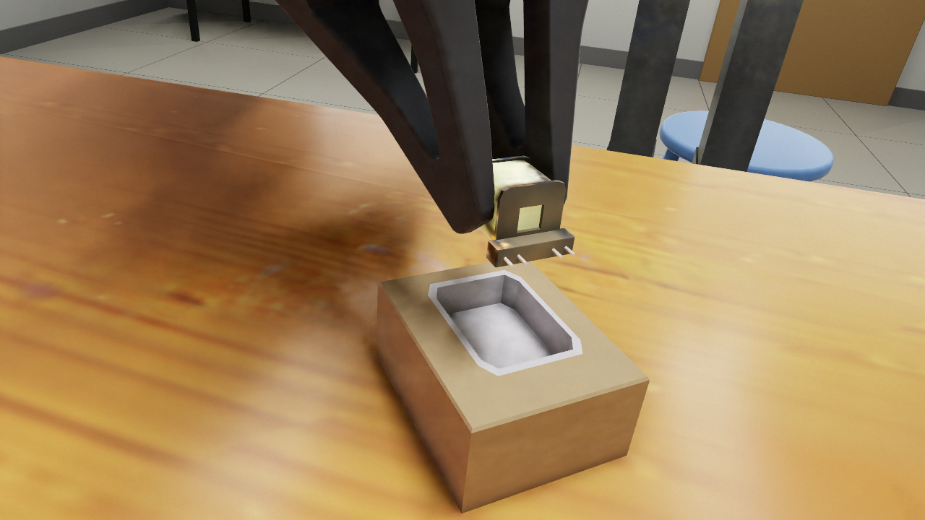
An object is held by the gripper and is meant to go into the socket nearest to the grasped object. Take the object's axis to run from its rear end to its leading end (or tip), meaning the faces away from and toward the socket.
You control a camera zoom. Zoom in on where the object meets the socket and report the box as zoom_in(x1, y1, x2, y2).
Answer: zoom_in(280, 110, 660, 490)
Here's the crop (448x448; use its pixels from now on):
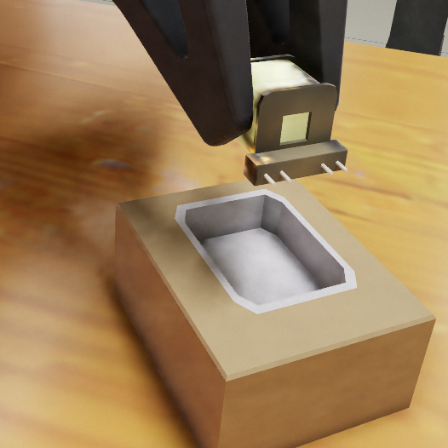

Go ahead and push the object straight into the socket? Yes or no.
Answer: No. Shift the object 3.9 mm away from the camera. Then push it straight in.

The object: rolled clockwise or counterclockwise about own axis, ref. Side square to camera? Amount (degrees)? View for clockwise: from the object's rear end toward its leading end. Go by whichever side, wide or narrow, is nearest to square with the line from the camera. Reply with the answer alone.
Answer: Counterclockwise, 31°

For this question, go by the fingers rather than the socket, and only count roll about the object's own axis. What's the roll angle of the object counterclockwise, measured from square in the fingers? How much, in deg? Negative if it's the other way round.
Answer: -2
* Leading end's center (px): (271, 149)
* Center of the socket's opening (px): (261, 244)
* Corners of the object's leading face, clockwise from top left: (196, 124), (279, 111), (354, 178), (262, 196)
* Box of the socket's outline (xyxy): [176, 192, 355, 308]
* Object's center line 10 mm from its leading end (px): (277, 96)
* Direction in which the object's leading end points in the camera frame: [-0.07, 0.86, 0.51]
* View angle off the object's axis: 62°
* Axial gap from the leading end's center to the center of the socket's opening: 22.7 mm
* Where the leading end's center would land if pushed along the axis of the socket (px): (257, 255)
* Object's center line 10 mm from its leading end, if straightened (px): (278, 96)
